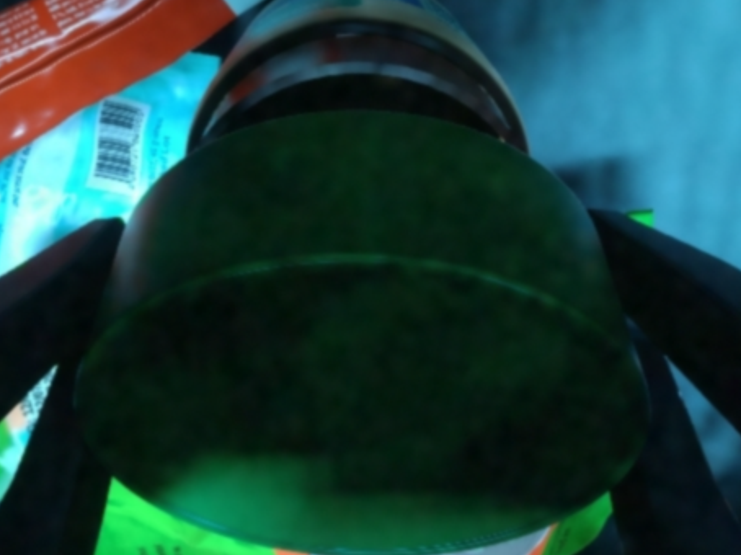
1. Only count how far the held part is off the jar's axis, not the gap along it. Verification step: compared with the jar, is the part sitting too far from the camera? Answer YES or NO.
YES
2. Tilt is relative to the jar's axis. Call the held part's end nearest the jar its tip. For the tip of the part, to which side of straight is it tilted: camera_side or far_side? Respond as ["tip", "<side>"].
["tip", "camera_side"]
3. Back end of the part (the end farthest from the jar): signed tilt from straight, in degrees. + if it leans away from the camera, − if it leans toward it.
19°
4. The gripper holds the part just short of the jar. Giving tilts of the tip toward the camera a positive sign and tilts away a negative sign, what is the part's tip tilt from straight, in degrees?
+19°
